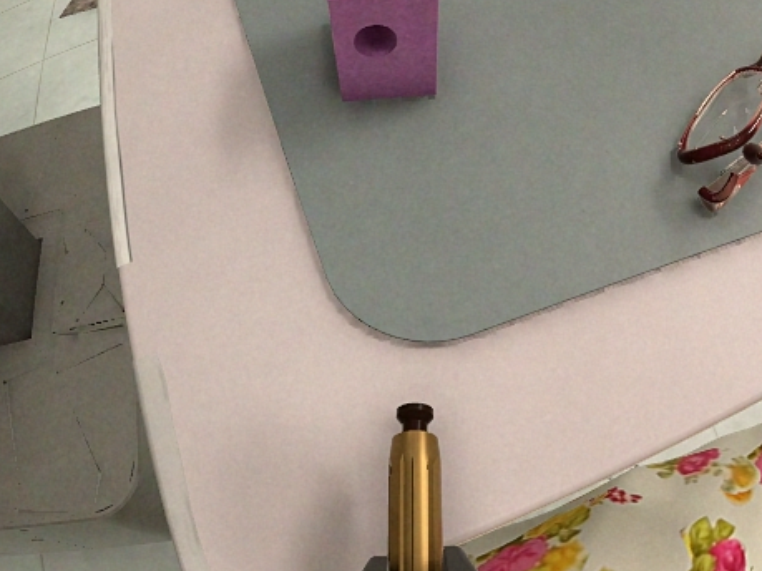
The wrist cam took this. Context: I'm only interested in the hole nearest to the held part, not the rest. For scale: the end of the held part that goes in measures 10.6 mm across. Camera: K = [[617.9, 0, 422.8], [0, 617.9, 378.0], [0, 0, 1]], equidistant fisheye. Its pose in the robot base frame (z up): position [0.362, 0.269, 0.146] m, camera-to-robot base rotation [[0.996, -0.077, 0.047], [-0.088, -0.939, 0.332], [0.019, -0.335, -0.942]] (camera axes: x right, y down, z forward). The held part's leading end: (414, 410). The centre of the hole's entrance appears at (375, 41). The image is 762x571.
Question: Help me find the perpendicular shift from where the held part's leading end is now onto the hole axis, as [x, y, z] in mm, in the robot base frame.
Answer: [-2.6, 0.0, 5.3]
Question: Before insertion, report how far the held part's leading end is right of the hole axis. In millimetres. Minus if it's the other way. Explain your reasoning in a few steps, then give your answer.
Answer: Leading end at (414, 410), hole at (375, 41)
Gap along the axis ≈ 110.3 mm
Pushed straight in, it lands at (384, 54)
Its miss has a component of 8.3 px right
Scale that way ≈ 3.38 px/mm
Offset = 8.3 / 3.38 = 2.5 mm
Answer: +2.5
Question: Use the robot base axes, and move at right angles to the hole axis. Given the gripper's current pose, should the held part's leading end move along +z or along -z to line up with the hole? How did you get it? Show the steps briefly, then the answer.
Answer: Move right ≈ -2.5 mm, along [1.00, 0.00, 0.02]
Move farther from the camera ≈ -5.4 mm, along [0.02, 0.00, -1.00]
z: -2.5 × 0.02 + -5.4 × -1.0 = 5.4 mm
Answer: +z
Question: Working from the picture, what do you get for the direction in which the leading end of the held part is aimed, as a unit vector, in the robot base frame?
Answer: [0.08, 0.98, -0.18]
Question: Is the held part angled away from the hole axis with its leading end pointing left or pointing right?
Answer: right
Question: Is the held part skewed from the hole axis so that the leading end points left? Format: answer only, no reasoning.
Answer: no
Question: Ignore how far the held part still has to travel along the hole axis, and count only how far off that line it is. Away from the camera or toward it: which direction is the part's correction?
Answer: Toward the camera.
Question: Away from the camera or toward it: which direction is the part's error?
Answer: Away from the camera.
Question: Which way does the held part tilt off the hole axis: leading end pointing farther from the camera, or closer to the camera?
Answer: farther
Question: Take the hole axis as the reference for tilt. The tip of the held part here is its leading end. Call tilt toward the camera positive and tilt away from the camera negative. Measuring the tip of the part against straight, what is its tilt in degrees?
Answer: -10°
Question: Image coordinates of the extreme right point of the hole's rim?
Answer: (397, 39)
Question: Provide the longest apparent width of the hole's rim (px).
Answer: 44 px
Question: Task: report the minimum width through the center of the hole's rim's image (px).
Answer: 32 px
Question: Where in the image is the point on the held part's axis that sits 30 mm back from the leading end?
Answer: (415, 548)
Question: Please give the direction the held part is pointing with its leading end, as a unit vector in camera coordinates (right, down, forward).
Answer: [-0.01, -0.87, 0.50]
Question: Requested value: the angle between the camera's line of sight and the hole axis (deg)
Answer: 39 degrees
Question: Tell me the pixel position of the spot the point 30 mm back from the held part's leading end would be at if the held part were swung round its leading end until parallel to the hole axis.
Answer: (427, 552)
